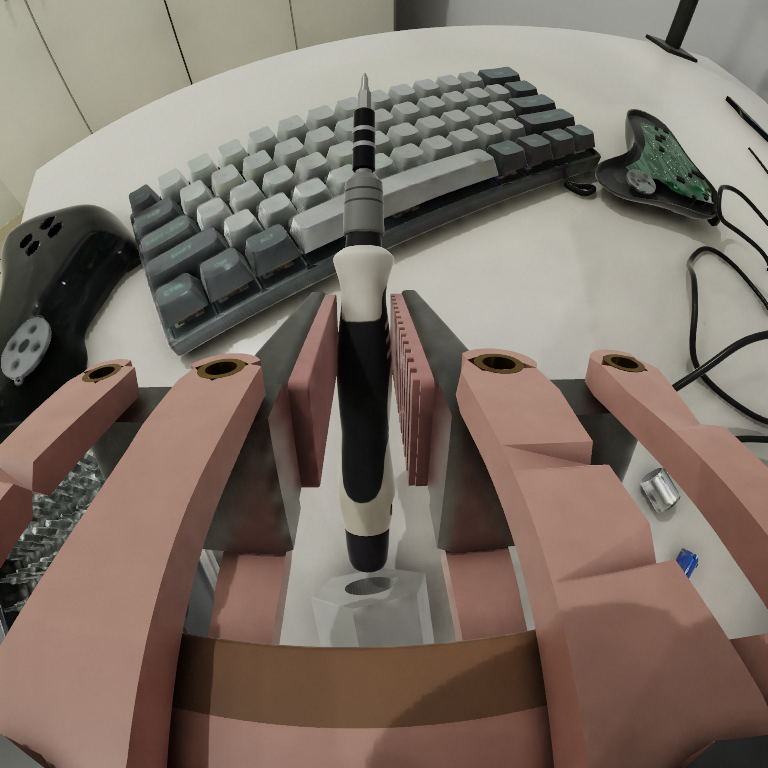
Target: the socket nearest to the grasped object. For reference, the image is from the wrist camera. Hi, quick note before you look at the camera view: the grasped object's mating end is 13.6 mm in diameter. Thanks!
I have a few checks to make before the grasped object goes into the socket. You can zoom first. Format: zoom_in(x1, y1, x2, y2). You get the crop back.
zoom_in(220, 400, 480, 660)
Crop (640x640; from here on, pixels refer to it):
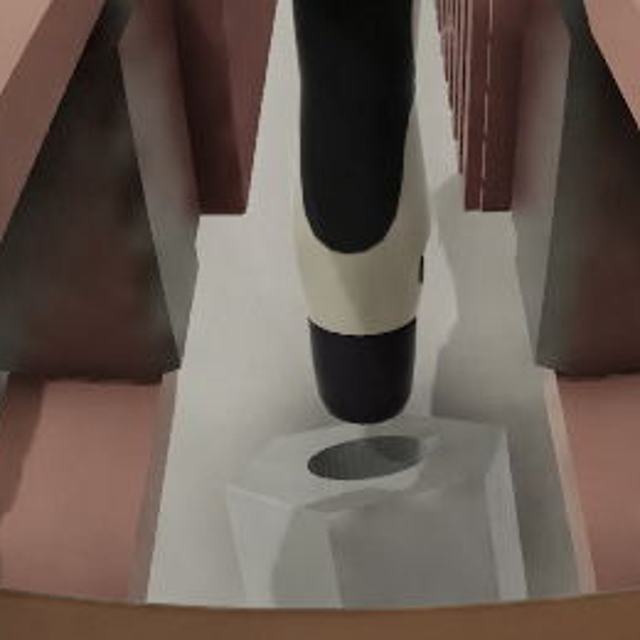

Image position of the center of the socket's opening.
(368, 457)

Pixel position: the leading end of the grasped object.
(365, 411)

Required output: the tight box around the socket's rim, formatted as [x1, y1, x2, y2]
[307, 435, 430, 480]

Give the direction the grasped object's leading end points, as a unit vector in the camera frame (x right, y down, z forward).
[0.01, 0.99, 0.11]

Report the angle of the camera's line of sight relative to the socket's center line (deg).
70°

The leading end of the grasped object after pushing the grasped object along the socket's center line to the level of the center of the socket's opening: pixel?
(371, 451)

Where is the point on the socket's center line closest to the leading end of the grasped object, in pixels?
(362, 415)

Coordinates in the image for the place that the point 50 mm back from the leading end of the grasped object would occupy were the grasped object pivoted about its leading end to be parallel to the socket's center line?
(309, 25)

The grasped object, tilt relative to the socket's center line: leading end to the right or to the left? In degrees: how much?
left, 6°

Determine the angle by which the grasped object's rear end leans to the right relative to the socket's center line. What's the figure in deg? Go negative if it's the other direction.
6

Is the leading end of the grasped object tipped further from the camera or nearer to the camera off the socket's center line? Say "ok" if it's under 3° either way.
further

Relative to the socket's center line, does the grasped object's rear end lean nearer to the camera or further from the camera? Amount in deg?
nearer, 16°
